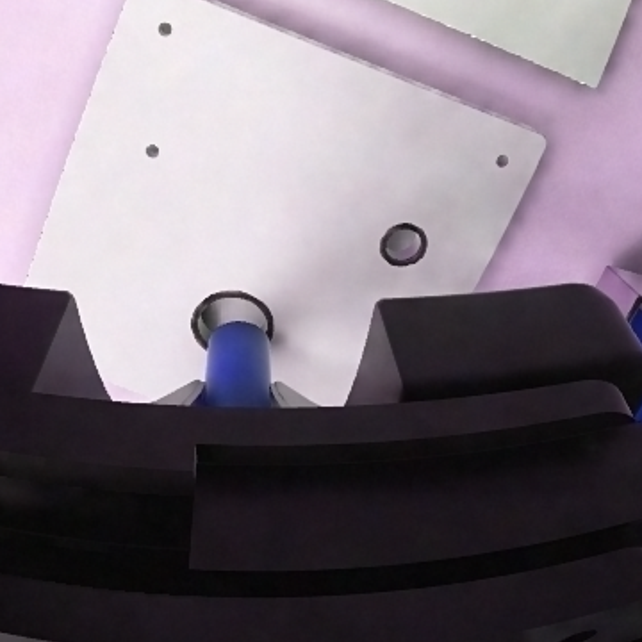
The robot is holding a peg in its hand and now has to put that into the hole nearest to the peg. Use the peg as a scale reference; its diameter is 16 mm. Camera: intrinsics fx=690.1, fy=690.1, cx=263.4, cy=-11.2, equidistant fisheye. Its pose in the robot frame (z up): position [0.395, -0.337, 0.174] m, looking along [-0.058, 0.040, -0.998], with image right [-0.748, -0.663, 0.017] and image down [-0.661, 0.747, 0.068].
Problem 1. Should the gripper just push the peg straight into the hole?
Not yet. Shift the peg 1.9 mm left and 3.6 mm toward the camera. Then guide it straight in.
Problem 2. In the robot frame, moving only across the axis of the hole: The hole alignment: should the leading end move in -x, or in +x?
+x
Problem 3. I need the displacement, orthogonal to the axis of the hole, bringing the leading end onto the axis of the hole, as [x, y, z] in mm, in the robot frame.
[3.7, -1.6, 0.0]
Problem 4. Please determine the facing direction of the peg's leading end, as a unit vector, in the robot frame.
[0.00, 0.00, -1.00]
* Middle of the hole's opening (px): (232, 326)
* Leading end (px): (239, 345)
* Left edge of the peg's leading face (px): (208, 343)
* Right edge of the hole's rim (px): (267, 327)
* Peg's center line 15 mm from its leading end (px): (238, 378)
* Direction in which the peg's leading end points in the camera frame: [-0.02, -0.07, 1.00]
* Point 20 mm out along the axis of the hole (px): (230, 369)
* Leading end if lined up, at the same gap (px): (232, 333)
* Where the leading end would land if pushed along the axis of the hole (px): (239, 337)
